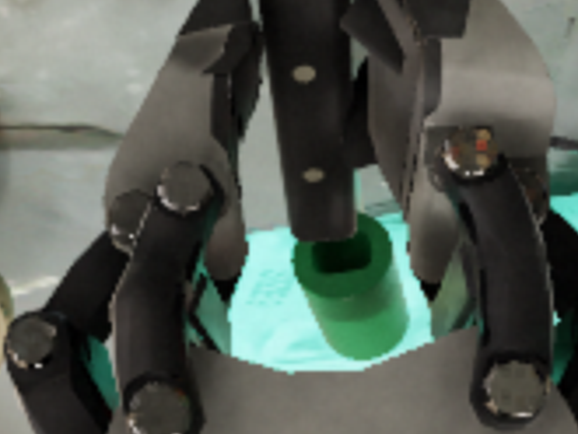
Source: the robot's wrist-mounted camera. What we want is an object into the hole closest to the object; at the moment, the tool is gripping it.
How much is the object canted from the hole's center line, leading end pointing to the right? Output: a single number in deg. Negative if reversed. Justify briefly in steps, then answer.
Leading end at [323, 227]
50 mm back along its center line: [312, 93]
If it were straight, that would be at [277, 103]
The difference has a component of 36.0 px to the right
At about 4.79 px/mm, that's 36.0 / 4.79 = 7.5 mm
Its back end leans asin(7.5 / 50) = 9° that way, so its leading end points to the left
Answer: -9

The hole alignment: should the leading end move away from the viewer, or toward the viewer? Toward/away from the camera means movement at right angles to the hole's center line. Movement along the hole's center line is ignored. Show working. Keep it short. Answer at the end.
Leading end at [323, 227], hole at [341, 253]
Gap along the axis ≈ 28.2 mm
Pushed straight in, it lands at [342, 279]
Its miss has a component of 24.8 px toward the viewer
Scale that way ≈ 3.0 px/mm
Offset = 24.8 / 3.0 = 8.3 mm
Answer: Away
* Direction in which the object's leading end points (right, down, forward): [0.03, 0.66, 0.75]
